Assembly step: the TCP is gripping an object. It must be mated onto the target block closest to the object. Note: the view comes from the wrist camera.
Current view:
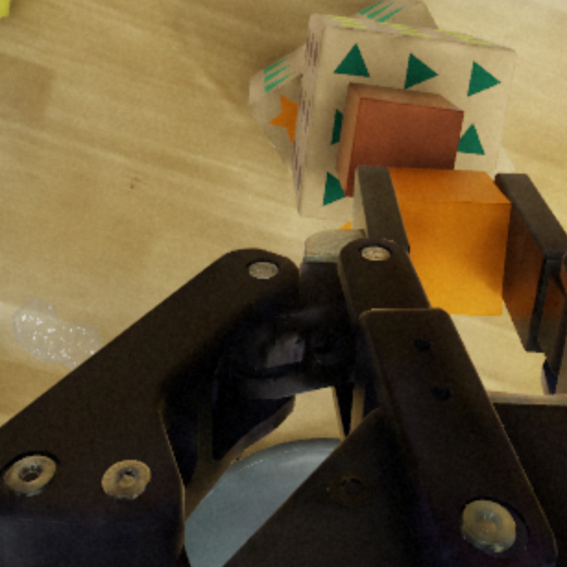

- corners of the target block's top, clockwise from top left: (360, 96), (466, 111), (447, 209), (343, 197)

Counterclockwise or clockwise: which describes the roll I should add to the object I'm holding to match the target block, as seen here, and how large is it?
Clockwise, 6°.

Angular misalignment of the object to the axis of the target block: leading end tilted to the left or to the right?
right
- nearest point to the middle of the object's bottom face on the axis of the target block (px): (407, 158)

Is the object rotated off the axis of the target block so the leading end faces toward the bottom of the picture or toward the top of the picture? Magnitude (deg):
0°
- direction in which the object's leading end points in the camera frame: [-0.02, -0.22, 0.97]
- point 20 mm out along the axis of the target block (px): (421, 177)

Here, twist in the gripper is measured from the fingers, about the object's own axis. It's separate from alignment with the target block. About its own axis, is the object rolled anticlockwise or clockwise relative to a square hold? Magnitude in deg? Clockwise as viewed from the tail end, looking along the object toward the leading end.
0°
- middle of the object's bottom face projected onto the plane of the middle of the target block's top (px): (425, 214)
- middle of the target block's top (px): (404, 154)

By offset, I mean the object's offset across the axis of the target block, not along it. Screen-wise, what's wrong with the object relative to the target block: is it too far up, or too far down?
It's too far down on the screen.

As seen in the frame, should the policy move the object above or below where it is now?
Above
